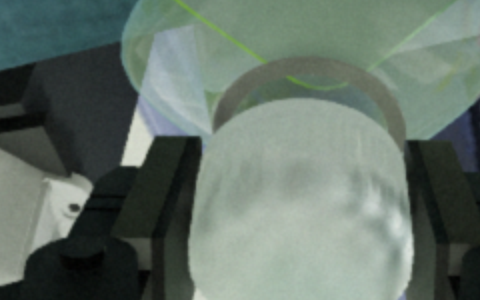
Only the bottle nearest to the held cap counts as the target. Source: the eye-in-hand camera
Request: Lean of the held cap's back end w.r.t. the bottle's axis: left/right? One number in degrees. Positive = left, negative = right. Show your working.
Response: Leading end at [302, 179]
10 mm back along its center line: [301, 227]
If it were straight, that would be at [299, 229]
The difference has a component of 1.2 px right
At about 6.87 px/mm, that's 1.2 / 6.87 = 0.2 mm
Its back end leans asin(0.2 / 10) = 1° that way, so its leading end points left
Final answer: -1
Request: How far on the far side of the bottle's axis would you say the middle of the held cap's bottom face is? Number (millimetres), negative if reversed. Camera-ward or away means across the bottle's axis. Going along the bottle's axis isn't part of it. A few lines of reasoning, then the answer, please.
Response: Leading end at [302, 179], bottle at [308, 136]
Gap along the axis ≈ 11.3 mm
Pushed straight on, it lands at [305, 128]
Its miss has a component of 8.0 px closer to the camera
Scale that way ≈ 4.5 px/mm
Offset = 8.0 / 4.5 = 1.8 mm
Final answer: -1.8
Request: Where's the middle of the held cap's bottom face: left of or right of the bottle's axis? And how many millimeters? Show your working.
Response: Leading end at [302, 179], bottle at [308, 136]
Gap along the axis ≈ 11.3 mm
Pushed straight on, it lands at [305, 128]
Its miss has a component of 4.1 px left
Scale that way ≈ 6.1 px/mm
Offset = 4.1 / 6.1 = 0.7 mm
Final answer: 0.7 mm left
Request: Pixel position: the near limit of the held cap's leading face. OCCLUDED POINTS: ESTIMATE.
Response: [306, 97]
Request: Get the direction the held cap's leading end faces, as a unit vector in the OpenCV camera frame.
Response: [0.01, -0.50, 0.86]
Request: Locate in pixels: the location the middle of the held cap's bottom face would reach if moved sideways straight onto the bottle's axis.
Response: [306, 187]
